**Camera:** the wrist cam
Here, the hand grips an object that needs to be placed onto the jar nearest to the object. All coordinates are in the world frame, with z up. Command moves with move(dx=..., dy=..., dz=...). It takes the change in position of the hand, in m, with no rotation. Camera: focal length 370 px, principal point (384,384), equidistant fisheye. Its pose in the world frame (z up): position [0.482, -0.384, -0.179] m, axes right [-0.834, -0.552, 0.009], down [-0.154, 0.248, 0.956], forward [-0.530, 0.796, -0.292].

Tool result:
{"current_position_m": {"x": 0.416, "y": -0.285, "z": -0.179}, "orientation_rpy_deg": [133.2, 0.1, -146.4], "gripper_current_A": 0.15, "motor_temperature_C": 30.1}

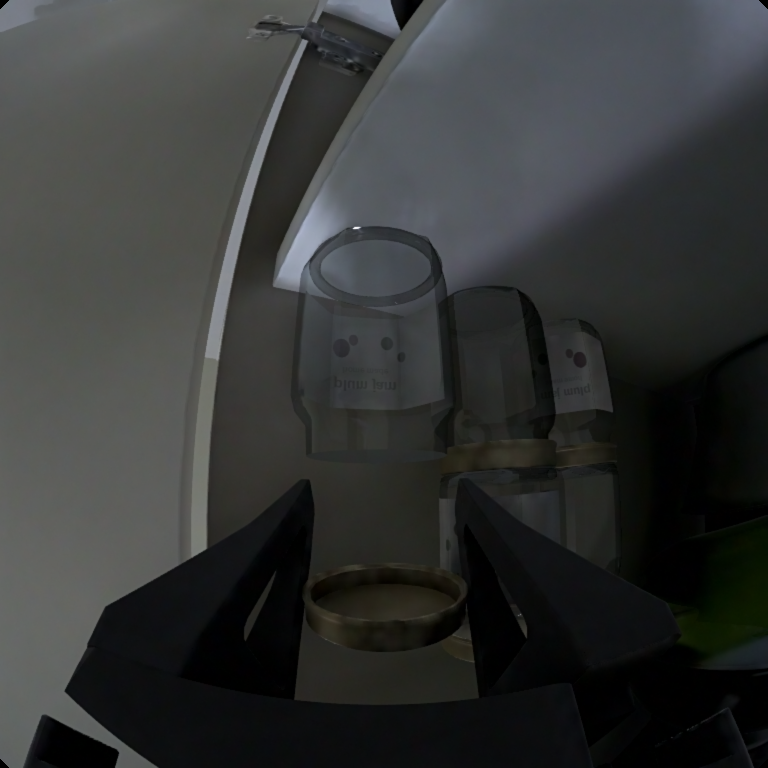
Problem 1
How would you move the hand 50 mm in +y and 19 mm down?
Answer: move(dx=0.000, dy=0.050, dz=-0.019)
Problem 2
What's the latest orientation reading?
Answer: [133.2, 0.1, -146.4]
